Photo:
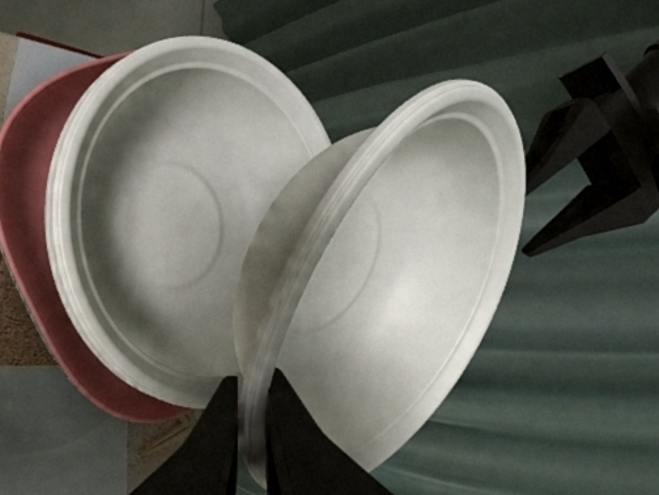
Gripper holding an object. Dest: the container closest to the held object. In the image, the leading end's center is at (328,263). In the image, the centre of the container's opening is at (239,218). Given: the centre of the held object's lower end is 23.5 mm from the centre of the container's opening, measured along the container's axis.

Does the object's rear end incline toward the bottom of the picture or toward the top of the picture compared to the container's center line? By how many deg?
Down, 23°

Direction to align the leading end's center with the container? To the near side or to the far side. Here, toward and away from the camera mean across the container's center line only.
Near side

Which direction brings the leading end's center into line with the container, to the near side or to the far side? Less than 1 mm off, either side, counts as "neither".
Near side

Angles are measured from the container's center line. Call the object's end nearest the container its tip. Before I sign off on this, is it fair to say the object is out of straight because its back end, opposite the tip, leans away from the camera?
No

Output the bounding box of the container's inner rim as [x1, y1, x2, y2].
[73, 47, 343, 393]

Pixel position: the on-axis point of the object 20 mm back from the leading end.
(371,286)

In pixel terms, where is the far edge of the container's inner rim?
(343,218)

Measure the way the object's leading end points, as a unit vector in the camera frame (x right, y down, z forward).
[-0.56, -0.31, 0.77]

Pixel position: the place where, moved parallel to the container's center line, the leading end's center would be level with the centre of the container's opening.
(279,263)

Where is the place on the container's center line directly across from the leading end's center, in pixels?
(288,213)
